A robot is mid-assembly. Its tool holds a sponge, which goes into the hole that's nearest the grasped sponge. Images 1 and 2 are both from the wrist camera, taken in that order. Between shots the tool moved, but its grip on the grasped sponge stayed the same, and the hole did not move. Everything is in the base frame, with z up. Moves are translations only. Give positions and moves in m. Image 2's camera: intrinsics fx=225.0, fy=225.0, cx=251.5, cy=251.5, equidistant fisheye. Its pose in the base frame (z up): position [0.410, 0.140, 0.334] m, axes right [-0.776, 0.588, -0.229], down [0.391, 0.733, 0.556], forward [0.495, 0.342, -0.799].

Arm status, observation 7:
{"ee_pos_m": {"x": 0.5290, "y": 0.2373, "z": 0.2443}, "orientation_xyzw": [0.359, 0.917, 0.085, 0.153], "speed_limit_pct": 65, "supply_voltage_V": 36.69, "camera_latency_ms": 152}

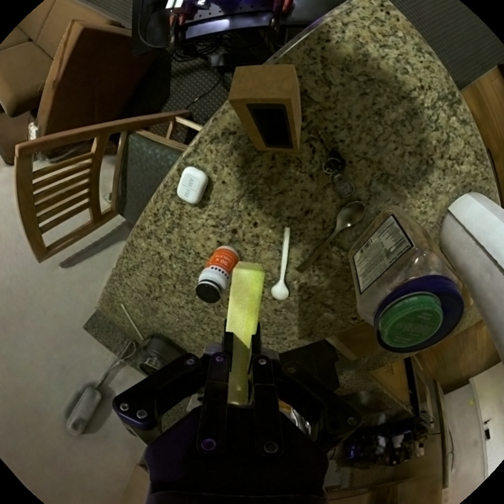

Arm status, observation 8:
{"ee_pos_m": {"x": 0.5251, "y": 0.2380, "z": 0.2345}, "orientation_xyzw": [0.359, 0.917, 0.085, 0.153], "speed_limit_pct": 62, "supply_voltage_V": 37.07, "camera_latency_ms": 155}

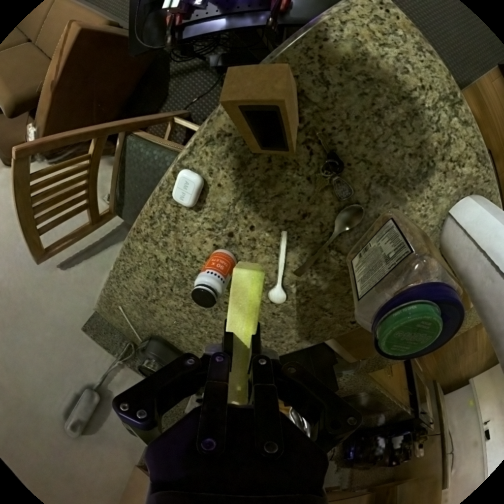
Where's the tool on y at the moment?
0.2380 m

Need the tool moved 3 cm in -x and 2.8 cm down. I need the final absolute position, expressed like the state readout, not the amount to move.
{"x": 0.4951, "y": 0.2380, "z": 0.2065}
